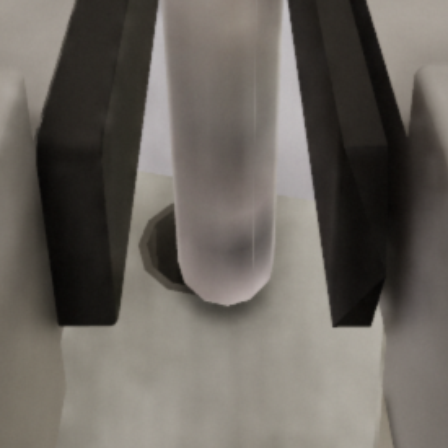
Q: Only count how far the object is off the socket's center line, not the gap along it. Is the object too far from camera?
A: No
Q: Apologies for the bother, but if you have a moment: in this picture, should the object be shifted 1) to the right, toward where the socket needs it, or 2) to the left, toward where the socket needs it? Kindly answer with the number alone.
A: 2
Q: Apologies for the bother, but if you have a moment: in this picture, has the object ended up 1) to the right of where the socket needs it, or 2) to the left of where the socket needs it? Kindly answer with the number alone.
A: 1
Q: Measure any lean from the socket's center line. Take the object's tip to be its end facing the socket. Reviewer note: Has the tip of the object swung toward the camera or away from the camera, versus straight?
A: The tip has swung 7° away from the camera.
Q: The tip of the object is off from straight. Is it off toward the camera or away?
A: away
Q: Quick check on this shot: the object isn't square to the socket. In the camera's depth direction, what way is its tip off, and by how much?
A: Away from the camera, 7°
